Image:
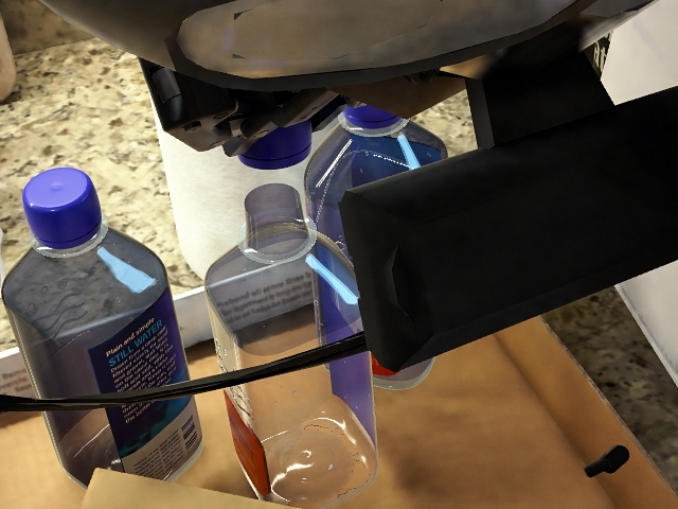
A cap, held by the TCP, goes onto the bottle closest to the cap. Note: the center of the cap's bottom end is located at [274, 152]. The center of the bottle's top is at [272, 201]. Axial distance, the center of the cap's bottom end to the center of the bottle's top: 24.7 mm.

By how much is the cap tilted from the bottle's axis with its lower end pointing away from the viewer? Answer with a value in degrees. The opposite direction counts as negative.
-11.0
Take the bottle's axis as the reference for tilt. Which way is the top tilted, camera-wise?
Away from the camera.
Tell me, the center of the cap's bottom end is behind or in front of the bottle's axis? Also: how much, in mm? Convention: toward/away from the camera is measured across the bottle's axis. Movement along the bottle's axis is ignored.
In front, 1 mm
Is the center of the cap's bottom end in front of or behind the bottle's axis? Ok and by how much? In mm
In front, 1 mm
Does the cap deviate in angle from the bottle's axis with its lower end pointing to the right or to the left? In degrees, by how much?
Left, 1.2°
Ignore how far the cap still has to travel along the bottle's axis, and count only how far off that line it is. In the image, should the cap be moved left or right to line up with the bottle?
Left
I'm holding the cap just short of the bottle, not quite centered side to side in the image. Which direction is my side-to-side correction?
Leftward.
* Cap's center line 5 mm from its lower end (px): [273, 141]
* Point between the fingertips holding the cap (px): [265, 119]
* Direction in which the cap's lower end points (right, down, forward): [0.07, 0.85, 0.53]
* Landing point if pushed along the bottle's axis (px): [280, 201]
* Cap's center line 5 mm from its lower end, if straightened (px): [273, 142]
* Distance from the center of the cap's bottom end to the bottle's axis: 3 mm
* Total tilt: 11.0°
